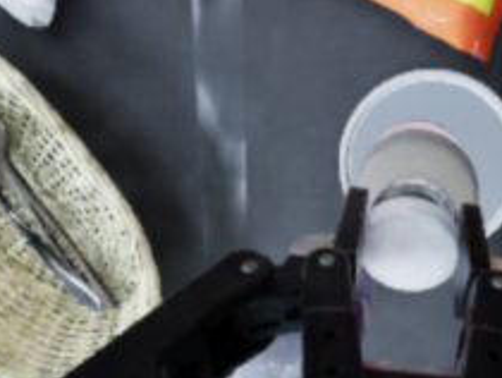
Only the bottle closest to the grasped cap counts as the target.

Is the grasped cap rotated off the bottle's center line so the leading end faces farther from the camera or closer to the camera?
Closer
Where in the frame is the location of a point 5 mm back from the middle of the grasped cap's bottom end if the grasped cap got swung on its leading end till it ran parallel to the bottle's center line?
(409, 242)
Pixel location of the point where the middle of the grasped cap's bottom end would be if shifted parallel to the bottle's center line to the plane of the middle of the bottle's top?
(411, 226)
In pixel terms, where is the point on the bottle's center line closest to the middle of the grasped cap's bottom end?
(411, 238)
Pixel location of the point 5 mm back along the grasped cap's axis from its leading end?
(408, 247)
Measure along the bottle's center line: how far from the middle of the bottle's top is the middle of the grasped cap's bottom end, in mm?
Unclear at this size: probably 1 to 21 mm. A closer look would settle it.
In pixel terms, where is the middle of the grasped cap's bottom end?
(410, 237)
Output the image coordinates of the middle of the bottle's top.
(412, 227)
